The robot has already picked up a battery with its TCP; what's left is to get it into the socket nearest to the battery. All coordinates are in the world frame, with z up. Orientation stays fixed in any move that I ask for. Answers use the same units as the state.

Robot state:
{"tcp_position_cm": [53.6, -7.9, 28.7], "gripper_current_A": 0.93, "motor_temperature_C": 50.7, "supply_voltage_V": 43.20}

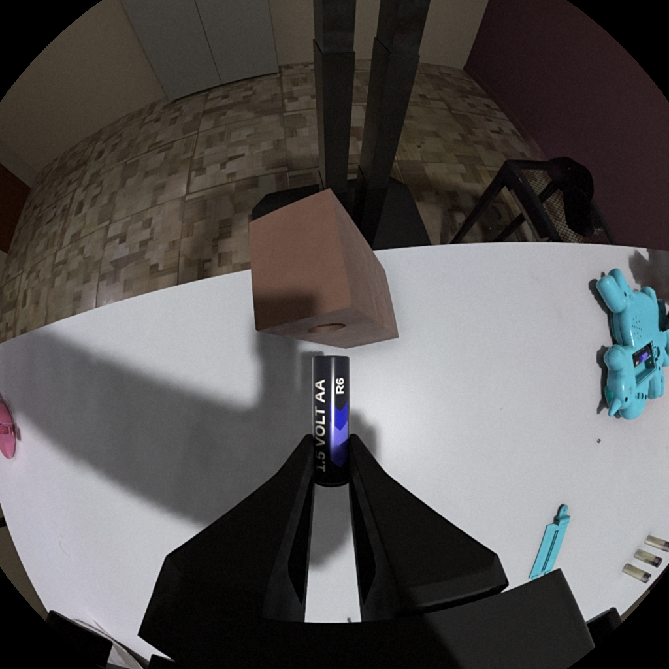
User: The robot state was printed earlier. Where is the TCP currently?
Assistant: [53.6, -7.9, 28.7]
